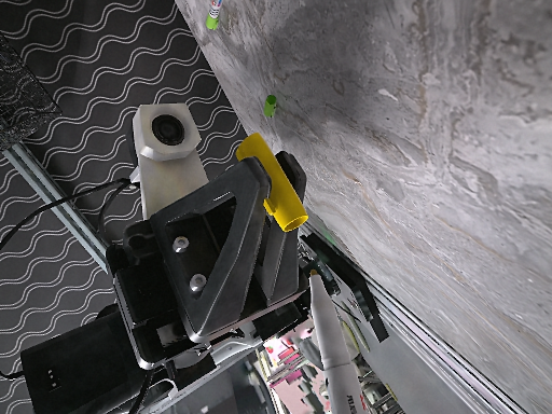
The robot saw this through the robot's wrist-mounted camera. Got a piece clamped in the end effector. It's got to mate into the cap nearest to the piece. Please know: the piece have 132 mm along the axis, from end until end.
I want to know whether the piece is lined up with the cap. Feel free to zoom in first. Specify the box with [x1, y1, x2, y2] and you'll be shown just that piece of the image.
[240, 160, 420, 340]
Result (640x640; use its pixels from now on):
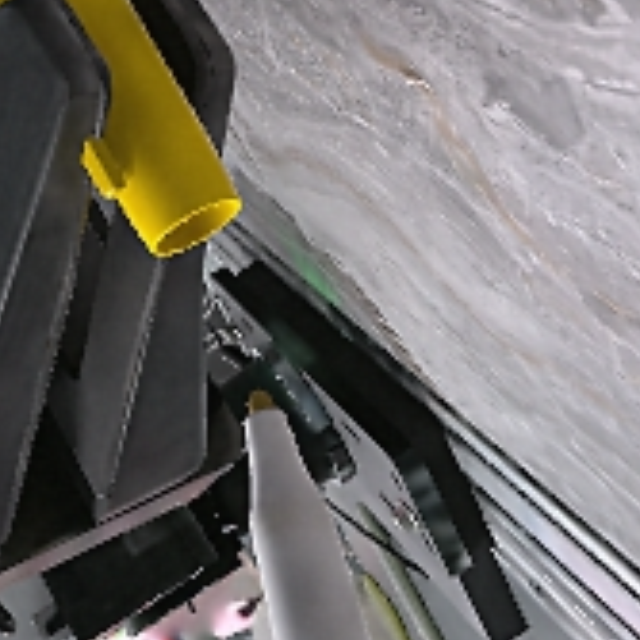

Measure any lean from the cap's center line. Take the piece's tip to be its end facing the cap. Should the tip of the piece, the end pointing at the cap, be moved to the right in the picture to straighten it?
No

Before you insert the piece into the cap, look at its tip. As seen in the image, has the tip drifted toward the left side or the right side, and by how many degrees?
The right side, 15 degrees

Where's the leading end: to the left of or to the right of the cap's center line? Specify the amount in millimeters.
3 mm left

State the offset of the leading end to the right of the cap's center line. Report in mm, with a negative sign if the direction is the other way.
-3

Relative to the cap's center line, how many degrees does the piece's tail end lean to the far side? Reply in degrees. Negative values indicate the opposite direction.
-12

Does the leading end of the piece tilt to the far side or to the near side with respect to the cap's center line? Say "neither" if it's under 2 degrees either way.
Far side
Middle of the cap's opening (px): x=197, y=227
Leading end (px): x=256, y=390
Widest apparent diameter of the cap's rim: 91 px
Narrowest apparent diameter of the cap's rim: 25 px
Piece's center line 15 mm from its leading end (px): x=295, y=539
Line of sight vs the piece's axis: 72 degrees
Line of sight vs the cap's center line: 74 degrees
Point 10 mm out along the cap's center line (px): x=244, y=309
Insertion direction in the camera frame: [-0.46, -0.82, 0.34]
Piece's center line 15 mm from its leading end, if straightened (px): x=335, y=527
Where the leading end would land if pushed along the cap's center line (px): x=173, y=243
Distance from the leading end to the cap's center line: 3 mm
